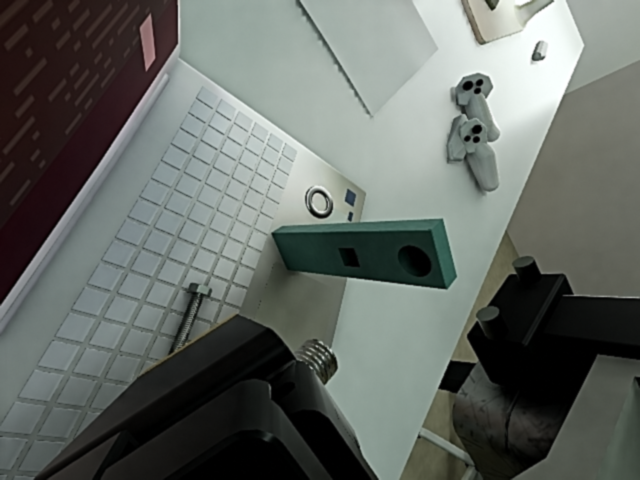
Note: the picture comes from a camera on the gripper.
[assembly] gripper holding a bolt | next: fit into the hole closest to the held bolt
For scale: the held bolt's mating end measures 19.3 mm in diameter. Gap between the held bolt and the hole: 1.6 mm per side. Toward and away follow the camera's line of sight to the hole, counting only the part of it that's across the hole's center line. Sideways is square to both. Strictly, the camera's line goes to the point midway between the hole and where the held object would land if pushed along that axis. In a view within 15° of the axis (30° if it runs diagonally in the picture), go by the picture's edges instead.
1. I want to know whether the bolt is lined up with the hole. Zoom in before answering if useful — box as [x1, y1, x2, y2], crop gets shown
[270, 210, 500, 440]
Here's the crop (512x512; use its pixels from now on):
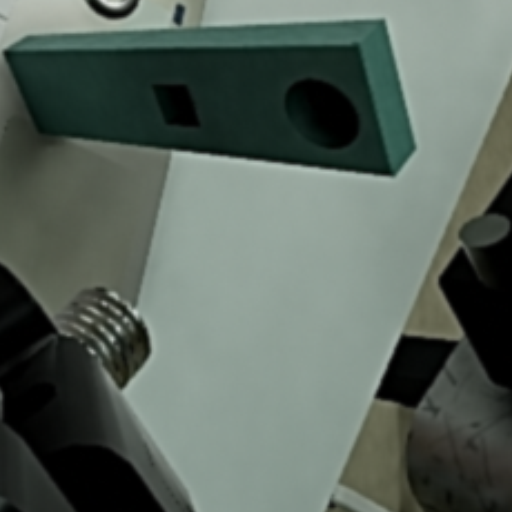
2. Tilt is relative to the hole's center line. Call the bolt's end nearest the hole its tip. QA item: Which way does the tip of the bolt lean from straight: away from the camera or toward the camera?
The tip leans 6° away from the camera.
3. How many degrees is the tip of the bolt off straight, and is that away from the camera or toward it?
6°, away from the camera
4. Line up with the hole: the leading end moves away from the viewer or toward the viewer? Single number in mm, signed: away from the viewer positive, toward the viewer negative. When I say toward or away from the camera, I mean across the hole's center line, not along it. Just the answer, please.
0
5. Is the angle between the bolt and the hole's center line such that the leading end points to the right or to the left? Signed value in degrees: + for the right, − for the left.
-1
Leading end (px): (117, 322)
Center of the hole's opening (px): (320, 114)
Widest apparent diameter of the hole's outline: 83 px
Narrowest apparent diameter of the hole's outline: 59 px
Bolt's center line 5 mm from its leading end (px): (102, 338)
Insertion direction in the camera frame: [0.66, -0.46, 0.60]
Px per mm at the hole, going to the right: 3.7
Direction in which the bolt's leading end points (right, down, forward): [0.61, -0.41, 0.68]
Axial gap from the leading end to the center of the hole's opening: 86 mm
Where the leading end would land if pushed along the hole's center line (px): (319, 113)
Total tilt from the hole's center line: 6°
